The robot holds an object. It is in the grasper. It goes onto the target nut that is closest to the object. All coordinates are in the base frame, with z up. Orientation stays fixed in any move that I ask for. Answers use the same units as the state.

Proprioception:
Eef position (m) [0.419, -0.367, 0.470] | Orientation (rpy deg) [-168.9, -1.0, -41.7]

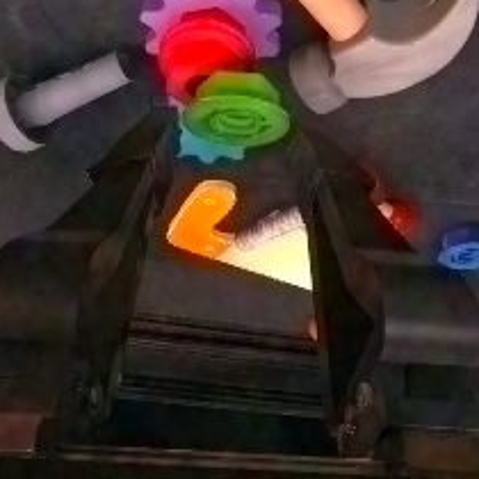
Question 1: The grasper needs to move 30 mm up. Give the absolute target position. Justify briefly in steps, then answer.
Now at [0.419, -0.367, 0.470]
Move by [0.000, 0.000, 0.030]
x: 0.419 + 0.000 = 0.419
y: -0.367 + 0.000 = -0.367
z: 0.470 + 0.030 = 0.500
So: [0.419, -0.367, 0.500]
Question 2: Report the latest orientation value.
[-168.9, -1.0, -41.7]
